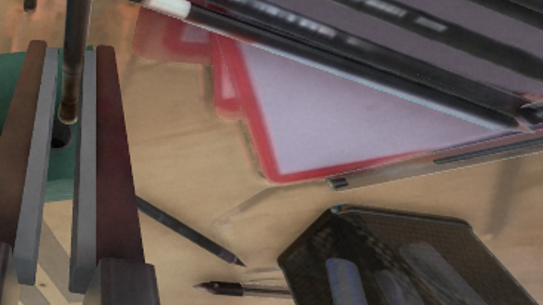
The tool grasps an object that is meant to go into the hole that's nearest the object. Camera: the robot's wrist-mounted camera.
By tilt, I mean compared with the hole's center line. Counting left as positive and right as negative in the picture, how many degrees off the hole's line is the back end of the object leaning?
3°
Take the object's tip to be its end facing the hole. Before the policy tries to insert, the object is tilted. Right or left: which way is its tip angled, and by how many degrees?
Right, 3 degrees
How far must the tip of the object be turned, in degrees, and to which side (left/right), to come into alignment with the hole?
3 degrees, left
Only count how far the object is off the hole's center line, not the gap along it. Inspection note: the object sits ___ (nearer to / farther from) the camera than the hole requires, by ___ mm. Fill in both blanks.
Farther from, 2 mm
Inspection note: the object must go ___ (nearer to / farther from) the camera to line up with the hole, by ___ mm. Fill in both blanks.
Nearer to, 2 mm
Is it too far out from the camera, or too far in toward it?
Too far out from the camera, 2 mm.
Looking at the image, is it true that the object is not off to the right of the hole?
No
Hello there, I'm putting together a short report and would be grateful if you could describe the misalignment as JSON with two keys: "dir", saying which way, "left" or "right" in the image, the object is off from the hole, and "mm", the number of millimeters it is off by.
{"dir": "right", "mm": 3}
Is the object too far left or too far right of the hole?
right
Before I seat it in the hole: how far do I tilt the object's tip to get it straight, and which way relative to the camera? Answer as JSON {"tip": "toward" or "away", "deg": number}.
{"tip": "away", "deg": 17}
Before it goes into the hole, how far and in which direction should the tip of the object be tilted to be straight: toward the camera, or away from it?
17° away from the camera
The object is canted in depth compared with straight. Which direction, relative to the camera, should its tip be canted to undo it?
Away from the camera
